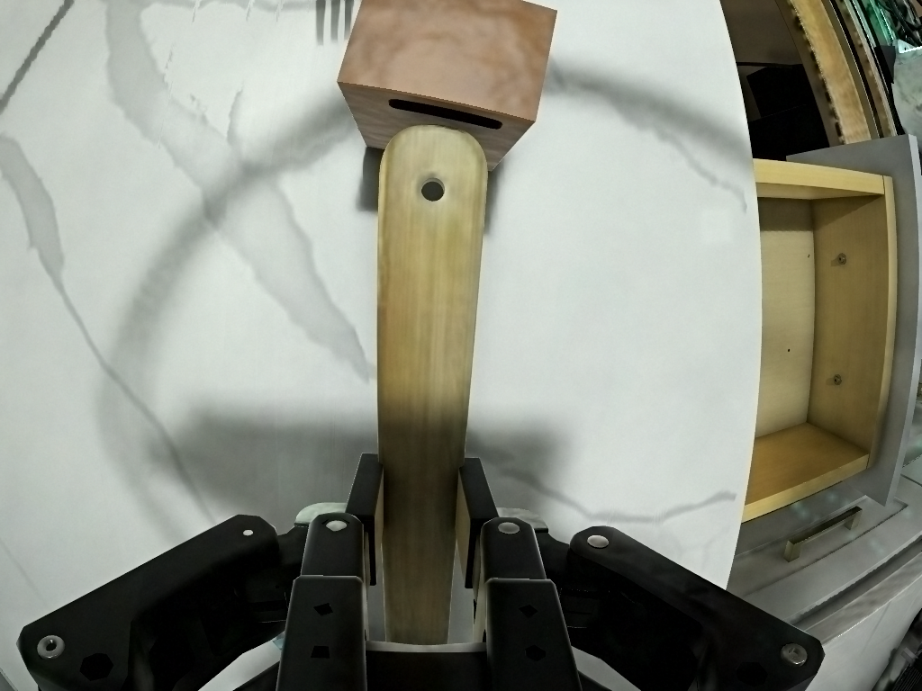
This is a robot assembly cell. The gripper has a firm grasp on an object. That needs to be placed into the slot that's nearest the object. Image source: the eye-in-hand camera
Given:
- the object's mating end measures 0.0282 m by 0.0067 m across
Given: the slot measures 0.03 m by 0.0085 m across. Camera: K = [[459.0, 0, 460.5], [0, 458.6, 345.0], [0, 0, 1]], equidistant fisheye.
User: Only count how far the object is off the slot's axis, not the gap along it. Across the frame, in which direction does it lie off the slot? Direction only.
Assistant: left
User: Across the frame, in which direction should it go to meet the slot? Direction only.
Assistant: right
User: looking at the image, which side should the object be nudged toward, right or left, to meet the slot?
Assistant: right
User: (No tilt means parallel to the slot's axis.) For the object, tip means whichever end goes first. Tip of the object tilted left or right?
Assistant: Left
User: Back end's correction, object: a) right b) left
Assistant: b
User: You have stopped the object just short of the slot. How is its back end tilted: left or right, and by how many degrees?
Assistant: Right, 8°
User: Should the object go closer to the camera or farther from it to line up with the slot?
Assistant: Closer
